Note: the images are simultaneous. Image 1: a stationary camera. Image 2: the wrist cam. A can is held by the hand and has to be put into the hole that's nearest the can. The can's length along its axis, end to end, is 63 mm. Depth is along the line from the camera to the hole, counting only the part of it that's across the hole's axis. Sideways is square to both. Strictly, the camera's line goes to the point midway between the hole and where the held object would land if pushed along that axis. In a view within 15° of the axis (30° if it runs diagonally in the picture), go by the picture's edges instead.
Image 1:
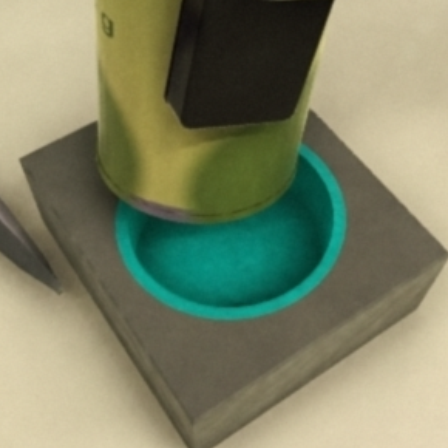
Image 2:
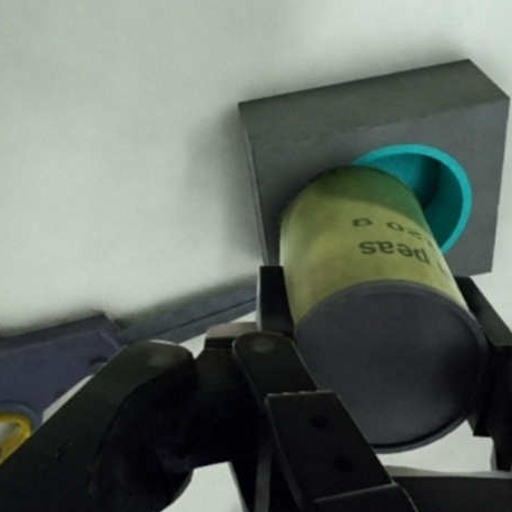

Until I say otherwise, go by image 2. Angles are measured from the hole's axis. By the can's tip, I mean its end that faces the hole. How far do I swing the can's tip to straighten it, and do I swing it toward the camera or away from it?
13°, toward the camera
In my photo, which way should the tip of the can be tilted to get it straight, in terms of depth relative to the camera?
Toward the camera
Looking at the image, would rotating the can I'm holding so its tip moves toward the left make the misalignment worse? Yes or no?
No
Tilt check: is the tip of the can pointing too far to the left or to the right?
right
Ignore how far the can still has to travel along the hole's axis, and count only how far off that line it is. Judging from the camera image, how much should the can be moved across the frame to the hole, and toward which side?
13 mm toward the right
